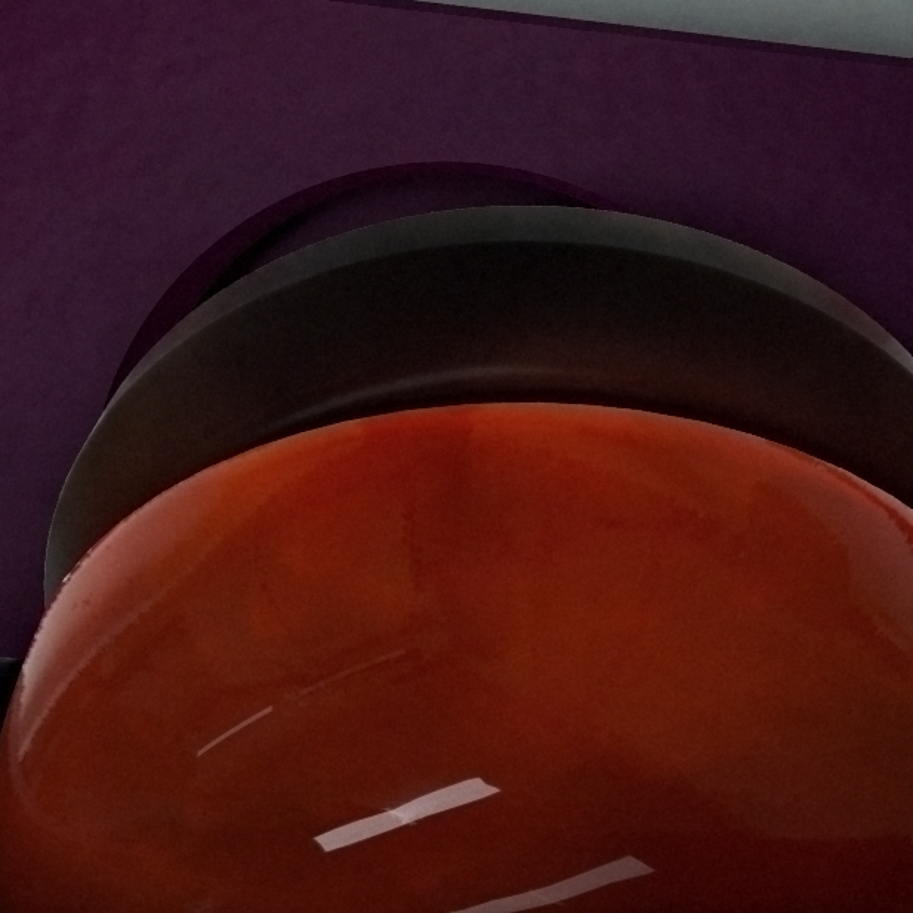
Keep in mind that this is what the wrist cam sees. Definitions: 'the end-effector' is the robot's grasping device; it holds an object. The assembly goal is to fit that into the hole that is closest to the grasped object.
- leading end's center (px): (515, 623)
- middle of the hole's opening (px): (442, 534)
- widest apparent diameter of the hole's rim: 723 px
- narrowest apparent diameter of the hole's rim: 695 px
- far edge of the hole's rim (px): (410, 860)
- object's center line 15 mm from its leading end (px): (515, 781)
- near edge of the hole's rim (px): (478, 163)
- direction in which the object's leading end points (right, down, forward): [0.06, -0.58, 0.81]
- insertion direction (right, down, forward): [0.07, -0.18, 0.98]
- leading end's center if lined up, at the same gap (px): (424, 612)
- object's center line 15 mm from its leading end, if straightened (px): (516, 704)
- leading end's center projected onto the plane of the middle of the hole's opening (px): (513, 543)
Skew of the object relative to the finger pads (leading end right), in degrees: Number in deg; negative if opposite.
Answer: 0
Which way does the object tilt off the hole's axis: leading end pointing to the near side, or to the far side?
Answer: near side
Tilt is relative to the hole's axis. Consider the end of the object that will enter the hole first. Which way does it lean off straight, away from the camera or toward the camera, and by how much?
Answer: Toward the camera, 25°
